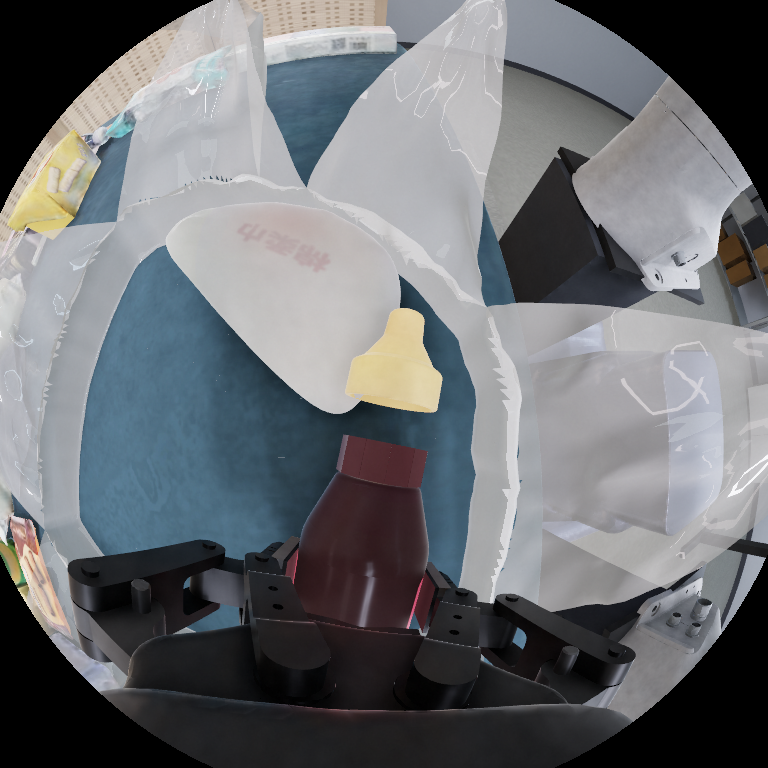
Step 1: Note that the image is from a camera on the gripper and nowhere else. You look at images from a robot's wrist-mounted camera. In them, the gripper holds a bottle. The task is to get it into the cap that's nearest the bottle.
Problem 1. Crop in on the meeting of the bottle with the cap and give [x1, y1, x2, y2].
[260, 330, 570, 640]
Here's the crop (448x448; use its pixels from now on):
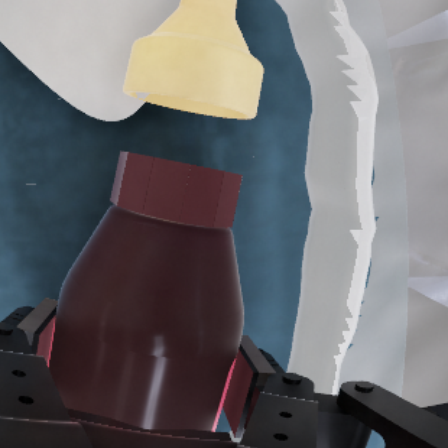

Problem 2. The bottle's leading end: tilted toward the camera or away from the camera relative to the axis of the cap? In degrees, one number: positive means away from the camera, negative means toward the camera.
3

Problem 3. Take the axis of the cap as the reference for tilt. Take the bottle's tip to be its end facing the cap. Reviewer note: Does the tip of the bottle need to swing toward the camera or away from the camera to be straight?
The tip needs to swing 3° toward the camera.

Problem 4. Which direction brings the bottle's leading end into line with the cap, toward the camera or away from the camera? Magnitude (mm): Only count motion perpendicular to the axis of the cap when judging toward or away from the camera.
Hard to tell from this view: probably between 6.0 mm toward and 14.0 mm away. A closer look or another angle would help.

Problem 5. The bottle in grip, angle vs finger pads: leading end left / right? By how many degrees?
0°

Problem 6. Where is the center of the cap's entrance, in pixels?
[188, 106]

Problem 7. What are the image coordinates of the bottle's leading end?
[182, 163]

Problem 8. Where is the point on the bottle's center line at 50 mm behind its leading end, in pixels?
[149, 320]

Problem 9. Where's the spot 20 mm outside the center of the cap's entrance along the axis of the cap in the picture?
[176, 168]

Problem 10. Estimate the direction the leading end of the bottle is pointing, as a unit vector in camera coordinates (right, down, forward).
[0.20, -0.96, 0.22]

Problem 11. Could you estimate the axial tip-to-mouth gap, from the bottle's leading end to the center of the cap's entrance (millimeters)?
18.0 mm

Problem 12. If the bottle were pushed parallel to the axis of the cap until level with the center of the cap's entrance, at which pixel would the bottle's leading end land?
[194, 104]

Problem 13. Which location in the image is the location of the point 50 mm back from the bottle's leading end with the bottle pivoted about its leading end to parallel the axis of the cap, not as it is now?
[150, 317]
